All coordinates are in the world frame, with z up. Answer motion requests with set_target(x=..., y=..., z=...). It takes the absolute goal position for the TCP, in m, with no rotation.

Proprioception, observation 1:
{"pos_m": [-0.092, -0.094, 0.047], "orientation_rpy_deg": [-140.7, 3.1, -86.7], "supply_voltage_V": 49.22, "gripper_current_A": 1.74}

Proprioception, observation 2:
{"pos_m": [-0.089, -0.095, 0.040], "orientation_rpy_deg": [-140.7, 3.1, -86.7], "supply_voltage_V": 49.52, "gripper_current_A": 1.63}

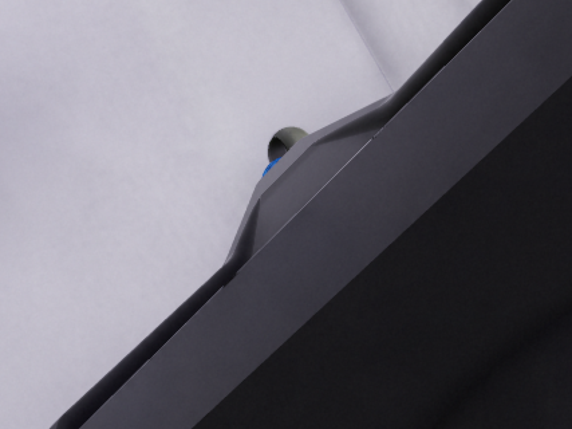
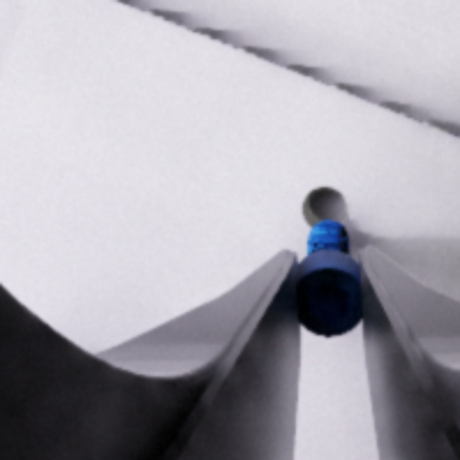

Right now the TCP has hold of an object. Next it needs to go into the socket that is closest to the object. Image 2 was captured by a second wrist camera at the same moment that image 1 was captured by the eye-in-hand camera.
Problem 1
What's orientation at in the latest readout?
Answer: [-140.7, 3.1, -86.7]
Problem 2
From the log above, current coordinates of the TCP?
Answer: [-0.089, -0.095, 0.040]
